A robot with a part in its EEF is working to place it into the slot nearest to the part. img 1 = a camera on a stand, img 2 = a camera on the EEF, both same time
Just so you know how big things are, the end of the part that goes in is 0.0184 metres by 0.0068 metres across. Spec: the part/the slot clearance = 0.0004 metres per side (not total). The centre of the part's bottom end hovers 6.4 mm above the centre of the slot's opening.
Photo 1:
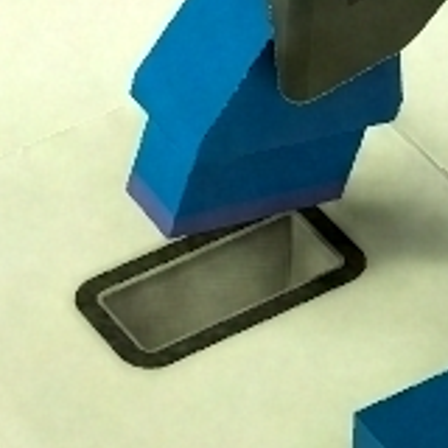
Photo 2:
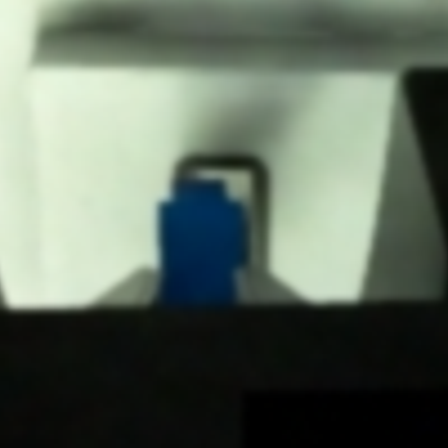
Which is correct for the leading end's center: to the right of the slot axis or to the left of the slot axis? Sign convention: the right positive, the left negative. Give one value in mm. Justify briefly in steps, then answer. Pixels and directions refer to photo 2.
Leading end at [199, 249], slot at [221, 235]
Gap along the axis ≈ 6.4 mm
Pushed straight in, it lands at [202, 216]
Its miss has a component of 20.6 px to the left
Scale that way ≈ 7.77 px/mm
Offset = 20.6 / 7.77 = 2.7 mm
Answer: -2.7
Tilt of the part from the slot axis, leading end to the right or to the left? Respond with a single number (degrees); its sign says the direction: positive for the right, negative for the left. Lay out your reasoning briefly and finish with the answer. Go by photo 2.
Leading end at [199, 249]
10 mm back along its center line: [200, 288]
If it were straight, that would be at [194, 306]
The difference has a component of 5.1 px to the right
At about 8.52 px/mm, that's 5.1 / 8.52 = 0.6 mm
Its back end leans asin(0.6 / 10) = 3° that way, so its leading end points to the left
Answer: -3
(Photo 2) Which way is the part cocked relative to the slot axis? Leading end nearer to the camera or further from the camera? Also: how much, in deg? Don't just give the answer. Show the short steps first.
If it were straight, the part would be seen about 39° from end-on
It's seen about 25° from end-on
Its back end leans 39 - 25 = 14° nearer to the camera, so its leading end points further from the camera
Answer: Further, 14 deg
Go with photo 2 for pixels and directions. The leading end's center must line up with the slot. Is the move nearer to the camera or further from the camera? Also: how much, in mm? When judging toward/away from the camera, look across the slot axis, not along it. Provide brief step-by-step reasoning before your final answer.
Photo 2: leading end at [199, 249], slot at [221, 235]
Photo 1: leading end at [234, 194], slot at [221, 279]
Let g be the gap along the axis, d the offset away from photo 2's camera, and s the offset to the right in photo 2
s ≈ -2.6 mm
In photo 2 it looks 1.9 mm out along the axis: 0.62 g + 0.78 d + 0.01 s = 1.9
In photo 1 it looks 7.1 mm out along the axis: 0.72 g - 0.34 d - 0.6 s = 7.1
Solving: g = 6.4 mm, d = -2.7 mm
Answer: Further, 2.7 mm
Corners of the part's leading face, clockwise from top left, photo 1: [124, 189], [297, 150], [341, 199], [167, 240]
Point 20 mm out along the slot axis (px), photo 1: [225, 98]
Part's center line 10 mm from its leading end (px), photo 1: [265, 101]
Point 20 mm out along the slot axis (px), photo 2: [213, 347]
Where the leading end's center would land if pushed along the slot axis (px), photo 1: [233, 250]
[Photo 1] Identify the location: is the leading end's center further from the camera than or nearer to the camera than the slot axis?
Further
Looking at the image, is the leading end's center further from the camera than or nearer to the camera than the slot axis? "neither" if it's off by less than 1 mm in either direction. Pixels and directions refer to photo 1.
Further
